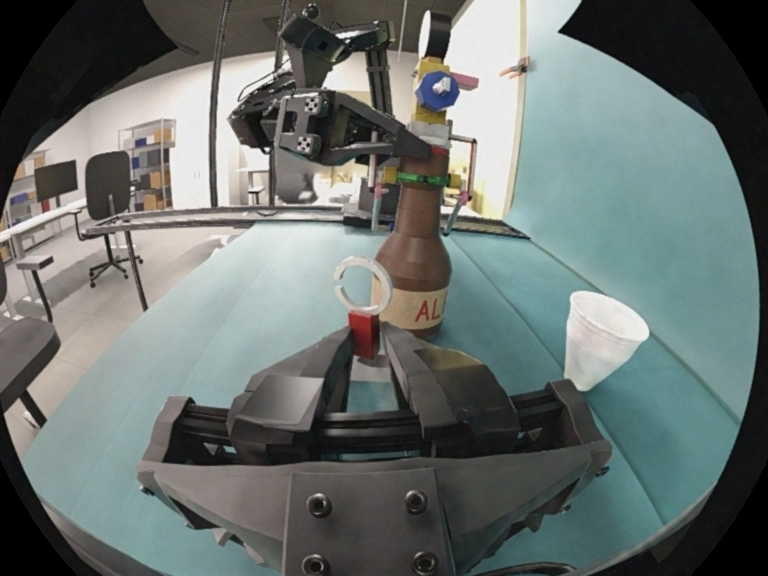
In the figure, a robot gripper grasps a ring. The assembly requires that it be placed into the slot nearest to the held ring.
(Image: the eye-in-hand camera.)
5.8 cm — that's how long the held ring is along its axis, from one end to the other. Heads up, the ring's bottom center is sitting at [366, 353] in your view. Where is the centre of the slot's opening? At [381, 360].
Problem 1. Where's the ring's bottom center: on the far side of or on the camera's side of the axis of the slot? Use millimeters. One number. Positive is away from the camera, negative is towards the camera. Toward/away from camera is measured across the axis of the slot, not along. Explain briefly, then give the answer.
Bottom at [366, 353], slot at [381, 360]
Gap along the axis ≈ 7.7 mm
Pushed straight in, it lands at [365, 363]
Its miss has a component of 3.4 px towards the camera
Scale that way ≈ 1.09 px/mm
Offset = 3.4 / 1.09 = 3.1 mm
=> -3.1
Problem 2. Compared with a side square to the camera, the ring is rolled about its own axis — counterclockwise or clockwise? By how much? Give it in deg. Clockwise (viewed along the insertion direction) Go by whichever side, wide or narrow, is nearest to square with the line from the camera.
28 deg clockwise
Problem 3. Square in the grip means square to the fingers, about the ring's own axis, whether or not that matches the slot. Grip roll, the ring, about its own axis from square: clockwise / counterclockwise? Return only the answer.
Clockwise
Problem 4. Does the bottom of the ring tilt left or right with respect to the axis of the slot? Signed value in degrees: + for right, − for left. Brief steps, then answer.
Bottom at [366, 353]
50 mm back along its center line: [361, 271]
If it were straight, that would be at [370, 272]
The difference has a component of 9.3 px left
At about 2.05 px/mm, that's 9.3 / 2.05 = 4.5 mm
Its rear end leans asin(4.5 / 50) = 5° that way, so its bottom points right
=> 5
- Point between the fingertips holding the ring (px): [368, 327]
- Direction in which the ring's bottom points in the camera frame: [0.02, 0.90, 0.44]
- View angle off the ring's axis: 51 deg
